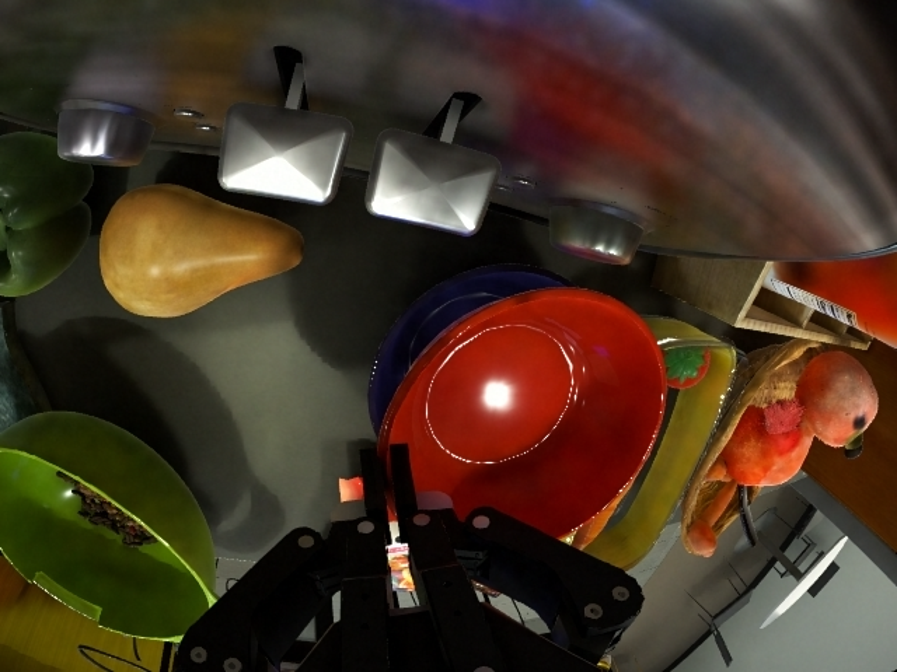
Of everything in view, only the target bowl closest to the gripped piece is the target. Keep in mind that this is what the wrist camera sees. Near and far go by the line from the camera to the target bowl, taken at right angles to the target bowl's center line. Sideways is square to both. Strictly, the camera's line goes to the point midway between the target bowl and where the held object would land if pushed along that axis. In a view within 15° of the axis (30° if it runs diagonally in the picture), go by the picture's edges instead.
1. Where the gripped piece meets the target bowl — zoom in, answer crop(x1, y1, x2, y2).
crop(240, 160, 710, 630)
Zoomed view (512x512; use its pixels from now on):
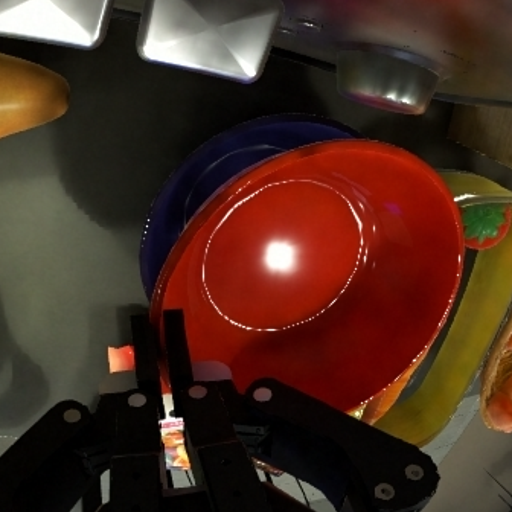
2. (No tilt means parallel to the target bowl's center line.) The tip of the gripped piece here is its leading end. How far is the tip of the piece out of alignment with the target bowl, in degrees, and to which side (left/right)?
2.3 degrees, left
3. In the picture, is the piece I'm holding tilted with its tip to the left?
Yes
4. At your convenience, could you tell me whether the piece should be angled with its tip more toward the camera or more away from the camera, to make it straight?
Toward
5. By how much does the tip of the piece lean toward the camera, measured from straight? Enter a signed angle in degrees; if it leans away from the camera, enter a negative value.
-1.6°
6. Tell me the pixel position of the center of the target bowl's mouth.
(283, 254)
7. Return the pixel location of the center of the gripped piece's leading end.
(286, 260)
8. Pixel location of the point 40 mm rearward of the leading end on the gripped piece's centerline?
(321, 304)
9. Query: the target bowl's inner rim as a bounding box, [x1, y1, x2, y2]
[146, 121, 398, 355]
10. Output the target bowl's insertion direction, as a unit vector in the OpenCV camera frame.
[-0.23, -0.37, 0.90]
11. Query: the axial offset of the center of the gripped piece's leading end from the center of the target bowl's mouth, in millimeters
6.0 mm
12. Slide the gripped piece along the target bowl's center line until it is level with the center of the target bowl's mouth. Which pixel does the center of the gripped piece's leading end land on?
(282, 254)
